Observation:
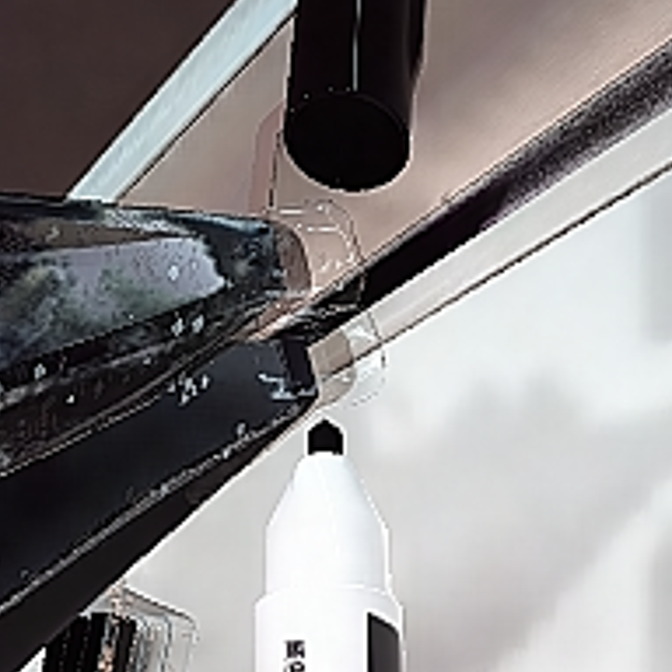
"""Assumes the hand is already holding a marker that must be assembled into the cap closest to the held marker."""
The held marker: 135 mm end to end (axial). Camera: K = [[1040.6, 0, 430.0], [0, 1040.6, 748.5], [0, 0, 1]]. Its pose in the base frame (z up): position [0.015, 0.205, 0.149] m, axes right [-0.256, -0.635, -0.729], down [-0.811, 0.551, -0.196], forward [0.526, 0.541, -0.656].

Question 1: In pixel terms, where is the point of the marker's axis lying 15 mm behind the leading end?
(327, 541)

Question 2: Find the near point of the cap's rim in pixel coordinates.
(350, 95)

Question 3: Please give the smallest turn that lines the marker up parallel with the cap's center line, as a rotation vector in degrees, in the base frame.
[2, 4, -3]

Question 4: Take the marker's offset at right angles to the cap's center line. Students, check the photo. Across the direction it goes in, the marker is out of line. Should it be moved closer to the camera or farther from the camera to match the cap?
Closer

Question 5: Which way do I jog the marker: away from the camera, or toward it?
toward

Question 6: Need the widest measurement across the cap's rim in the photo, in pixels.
116 px

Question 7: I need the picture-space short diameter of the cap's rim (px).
90 px

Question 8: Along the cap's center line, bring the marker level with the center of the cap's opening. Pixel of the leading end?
(345, 158)

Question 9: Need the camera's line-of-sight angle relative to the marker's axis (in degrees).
59 degrees

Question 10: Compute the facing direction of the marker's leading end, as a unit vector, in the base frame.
[0.92, -0.38, 0.07]

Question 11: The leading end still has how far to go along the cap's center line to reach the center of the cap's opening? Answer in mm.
35.2 mm

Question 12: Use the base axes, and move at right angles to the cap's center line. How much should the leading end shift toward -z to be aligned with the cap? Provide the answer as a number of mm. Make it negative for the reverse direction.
-1.2

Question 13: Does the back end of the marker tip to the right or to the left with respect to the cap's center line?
Right

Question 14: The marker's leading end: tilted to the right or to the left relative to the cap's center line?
Left

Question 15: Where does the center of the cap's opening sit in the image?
(346, 144)

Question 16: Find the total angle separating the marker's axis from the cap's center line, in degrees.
5 degrees
